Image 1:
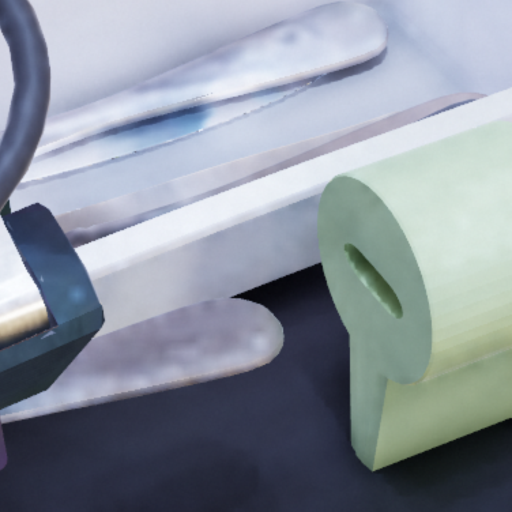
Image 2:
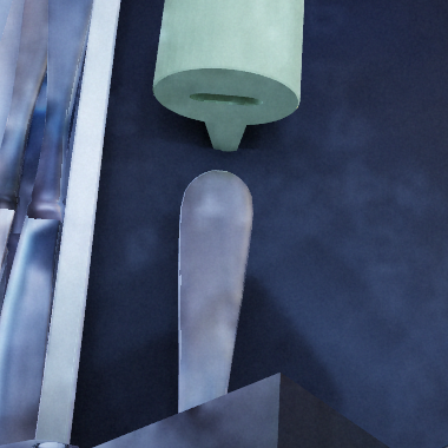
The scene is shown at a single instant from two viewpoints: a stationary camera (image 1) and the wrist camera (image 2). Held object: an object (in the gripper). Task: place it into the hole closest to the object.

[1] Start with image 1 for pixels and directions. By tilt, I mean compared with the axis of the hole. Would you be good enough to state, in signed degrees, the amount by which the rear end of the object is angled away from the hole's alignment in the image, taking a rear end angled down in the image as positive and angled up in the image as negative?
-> -4°

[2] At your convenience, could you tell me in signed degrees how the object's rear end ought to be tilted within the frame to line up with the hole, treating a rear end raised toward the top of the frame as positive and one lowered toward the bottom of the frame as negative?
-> -4°

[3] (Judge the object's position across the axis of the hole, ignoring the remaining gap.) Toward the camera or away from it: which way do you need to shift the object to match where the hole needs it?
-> Toward

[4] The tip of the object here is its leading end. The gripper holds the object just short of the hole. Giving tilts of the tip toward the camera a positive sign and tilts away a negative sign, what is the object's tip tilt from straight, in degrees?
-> -5°

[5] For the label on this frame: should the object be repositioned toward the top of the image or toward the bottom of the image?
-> Top

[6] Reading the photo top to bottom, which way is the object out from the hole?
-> Toward the bottom
